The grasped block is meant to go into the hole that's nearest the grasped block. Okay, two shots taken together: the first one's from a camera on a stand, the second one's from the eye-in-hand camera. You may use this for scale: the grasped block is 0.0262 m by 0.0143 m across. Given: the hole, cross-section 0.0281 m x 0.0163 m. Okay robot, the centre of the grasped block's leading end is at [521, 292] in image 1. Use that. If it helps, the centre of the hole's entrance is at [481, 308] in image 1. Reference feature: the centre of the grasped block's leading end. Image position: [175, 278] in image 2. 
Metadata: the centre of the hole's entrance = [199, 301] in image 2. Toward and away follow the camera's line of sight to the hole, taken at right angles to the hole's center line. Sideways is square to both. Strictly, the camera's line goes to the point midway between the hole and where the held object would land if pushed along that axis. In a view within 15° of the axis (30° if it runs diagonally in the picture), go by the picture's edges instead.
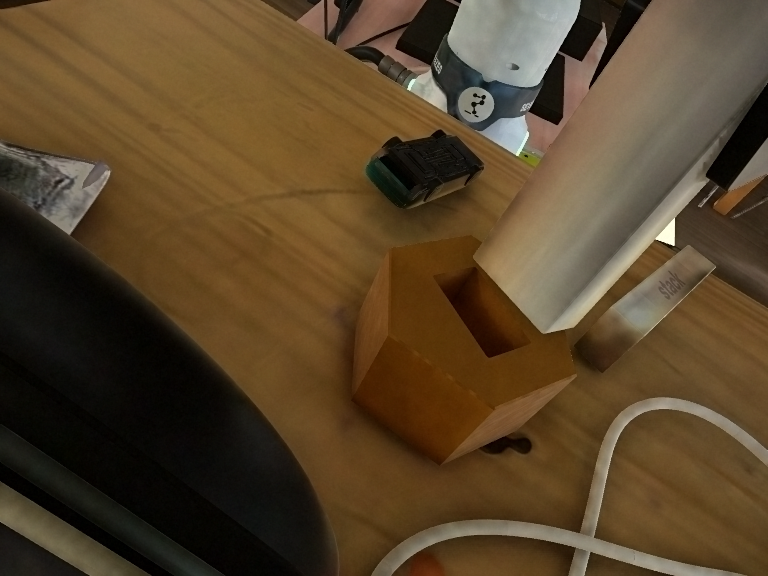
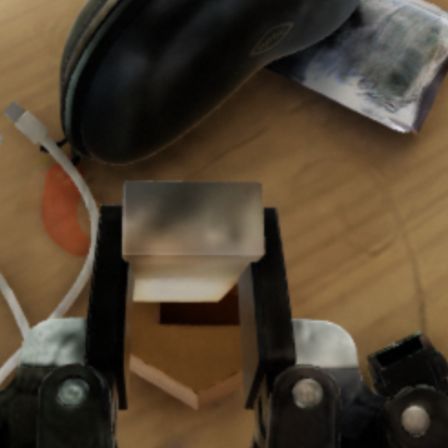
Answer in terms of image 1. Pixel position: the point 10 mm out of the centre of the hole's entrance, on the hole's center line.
[498, 285]

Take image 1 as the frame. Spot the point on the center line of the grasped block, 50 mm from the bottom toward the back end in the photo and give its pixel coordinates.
[671, 105]

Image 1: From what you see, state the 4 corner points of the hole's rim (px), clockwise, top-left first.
[431, 275], [475, 266], [532, 343], [488, 358]

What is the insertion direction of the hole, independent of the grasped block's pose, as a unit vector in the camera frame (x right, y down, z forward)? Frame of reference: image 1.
[-0.32, 0.63, 0.71]

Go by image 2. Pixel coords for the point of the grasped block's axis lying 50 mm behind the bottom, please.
[185, 245]

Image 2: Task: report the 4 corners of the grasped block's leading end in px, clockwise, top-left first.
[132, 254], [219, 254], [219, 301], [131, 301]

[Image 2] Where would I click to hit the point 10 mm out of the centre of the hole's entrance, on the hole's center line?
[199, 291]

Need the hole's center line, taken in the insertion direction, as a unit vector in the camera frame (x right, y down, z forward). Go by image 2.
[0.10, 0.52, 0.84]

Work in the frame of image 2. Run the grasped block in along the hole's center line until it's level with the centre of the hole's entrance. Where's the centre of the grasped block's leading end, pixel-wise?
[178, 295]

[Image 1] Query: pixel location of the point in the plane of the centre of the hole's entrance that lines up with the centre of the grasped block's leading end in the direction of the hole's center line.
[490, 331]

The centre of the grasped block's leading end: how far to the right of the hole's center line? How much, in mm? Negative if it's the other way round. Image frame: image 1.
5.6

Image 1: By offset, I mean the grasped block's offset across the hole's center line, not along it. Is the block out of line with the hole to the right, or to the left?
right

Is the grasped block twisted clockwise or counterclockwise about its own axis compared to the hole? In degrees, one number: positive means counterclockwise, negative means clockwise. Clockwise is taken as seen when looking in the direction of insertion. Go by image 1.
2

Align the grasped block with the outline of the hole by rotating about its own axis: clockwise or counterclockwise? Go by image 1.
Clockwise

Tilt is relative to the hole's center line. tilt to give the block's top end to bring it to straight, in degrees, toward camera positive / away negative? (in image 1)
+13°

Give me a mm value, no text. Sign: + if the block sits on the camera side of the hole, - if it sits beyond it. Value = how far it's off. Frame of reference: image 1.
4.8

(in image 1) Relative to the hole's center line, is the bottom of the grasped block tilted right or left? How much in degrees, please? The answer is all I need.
Left, 1°
